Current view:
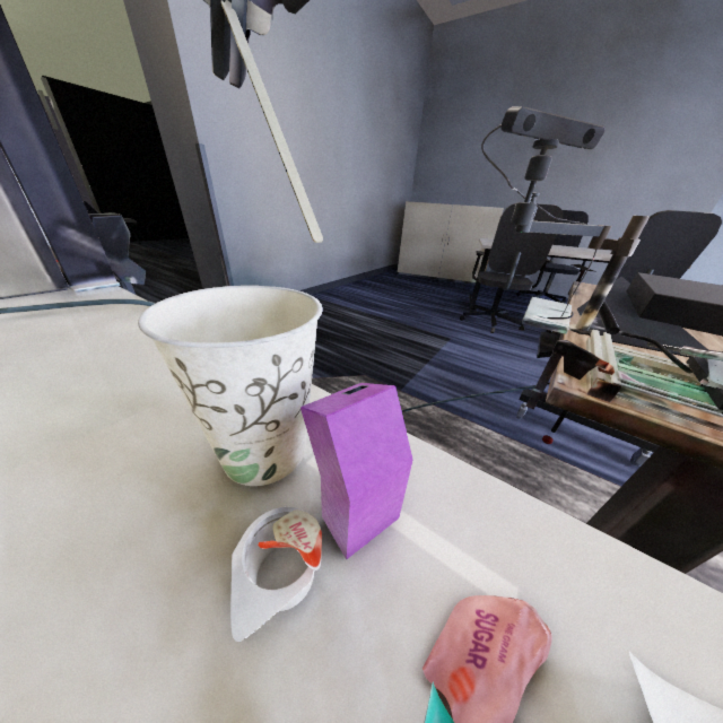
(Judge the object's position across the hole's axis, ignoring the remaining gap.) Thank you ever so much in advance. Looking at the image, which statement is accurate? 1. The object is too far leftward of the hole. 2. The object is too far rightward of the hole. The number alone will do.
2
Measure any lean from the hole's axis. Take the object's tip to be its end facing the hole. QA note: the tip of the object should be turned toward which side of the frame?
Left
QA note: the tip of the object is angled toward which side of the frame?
Right
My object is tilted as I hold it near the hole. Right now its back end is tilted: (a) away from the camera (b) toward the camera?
a
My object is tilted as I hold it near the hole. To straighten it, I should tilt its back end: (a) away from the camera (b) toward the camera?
b
